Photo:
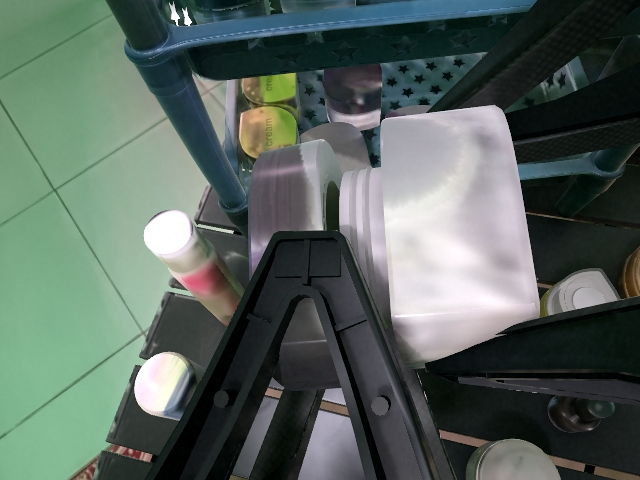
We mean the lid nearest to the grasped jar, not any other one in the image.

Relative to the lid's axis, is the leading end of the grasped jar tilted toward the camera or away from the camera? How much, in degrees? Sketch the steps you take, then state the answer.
Leading end at x=355, y=249
30 mm back along its center line: x=492, y=236
If it were straight, that would be at x=491, y=230
The difference has a component of 0.9 px toward the camera
At about 0.74 px/mm, that's 0.9 / 0.74 = 1.2 mm
Its tail end leans asin(1.2 / 30) = 2° that way, so its leading end points away from the camera
Answer: 2° away
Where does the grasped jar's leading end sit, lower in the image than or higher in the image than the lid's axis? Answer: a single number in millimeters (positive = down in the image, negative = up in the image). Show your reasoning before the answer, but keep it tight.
Leading end at x=355, y=249, lid at x=345, y=262
Gap along the axis ≈ 2.6 mm
Pushed straight in, it lands at x=344, y=250
Its miss has a component of 11.7 px up in the image
Scale that way ≈ 4.35 px/mm
Offset = 11.7 / 4.35 = 2.7 mm
Answer: -2.7
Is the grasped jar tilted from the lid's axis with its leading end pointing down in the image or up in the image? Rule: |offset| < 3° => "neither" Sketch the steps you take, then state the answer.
Leading end at x=355, y=249
30 mm back along its center line: x=492, y=236
If it were straight, that would be at x=491, y=230
The difference has a component of 6.2 px down in the image
At about 4.61 px/mm, that's 6.2 / 4.61 = 1.3 mm
Its tail end leans asin(1.3 / 30) = 2° that way, so its leading end points up in the image
Answer: neither
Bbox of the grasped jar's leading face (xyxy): [339, 171, 368, 327]
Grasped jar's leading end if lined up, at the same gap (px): x=357, y=260
